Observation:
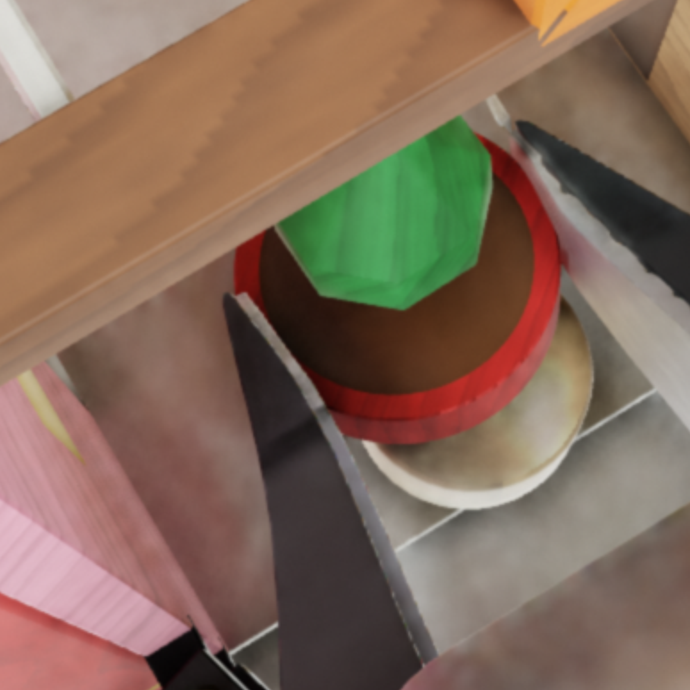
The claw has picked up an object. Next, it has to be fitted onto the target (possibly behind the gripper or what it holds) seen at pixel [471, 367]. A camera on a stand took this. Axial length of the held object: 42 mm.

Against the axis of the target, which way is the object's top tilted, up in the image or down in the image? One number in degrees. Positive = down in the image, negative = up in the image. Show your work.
Lower end at (402, 293)
30 mm back along its center line: (380, 193)
If it were straight, that would be at (402, 219)
The difference has a component of 27.1 px up in the image
At about 9.08 px/mm, that's 27.1 / 9.08 = 3.0 mm
Its top leans asin(3.0 / 30) = 6° that way, so its lower end points down in the image
So: -6

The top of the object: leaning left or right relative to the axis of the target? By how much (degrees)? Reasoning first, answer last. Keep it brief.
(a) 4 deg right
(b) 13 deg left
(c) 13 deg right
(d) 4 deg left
Lower end at (402, 293)
30 mm back along its center line: (380, 193)
If it were straight, that would be at (402, 219)
The difference has a component of 22.1 px left
At about 9.52 px/mm, that's 22.1 / 9.52 = 2.3 mm
Its top leans asin(2.3 / 30) = 4° that way, so its lower end points right
So: d

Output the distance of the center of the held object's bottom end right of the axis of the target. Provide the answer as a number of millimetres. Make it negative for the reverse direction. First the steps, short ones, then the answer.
Lower end at (402, 293), target at (471, 367)
Gap along the axis ≈ 4.9 mm
Pushed straight on, it lands at (401, 303)
Its miss has a component of 68.6 px left
Scale that way ≈ 8.14 px/mm
Offset = 68.6 / 8.14 = 8.4 mm
So: -8.4

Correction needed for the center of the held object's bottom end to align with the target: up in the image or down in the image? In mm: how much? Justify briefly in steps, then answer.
Lower end at (402, 293), target at (471, 367)
Gap along the axis ≈ 4.9 mm
Pushed straight on, it lands at (401, 303)
Its miss has a component of 65.0 px up in the image
Scale that way ≈ 7.91 px/mm
Offset = 65.0 / 7.91 = 8.2 mm
So: Down, 8.2 mm
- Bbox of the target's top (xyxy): [351, 252, 592, 487]
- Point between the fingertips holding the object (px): (375, 235)
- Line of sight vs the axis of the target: 13 deg
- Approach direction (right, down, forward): [0.03, 0.26, 0.96]
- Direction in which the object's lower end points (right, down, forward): [0.11, 0.36, 0.93]
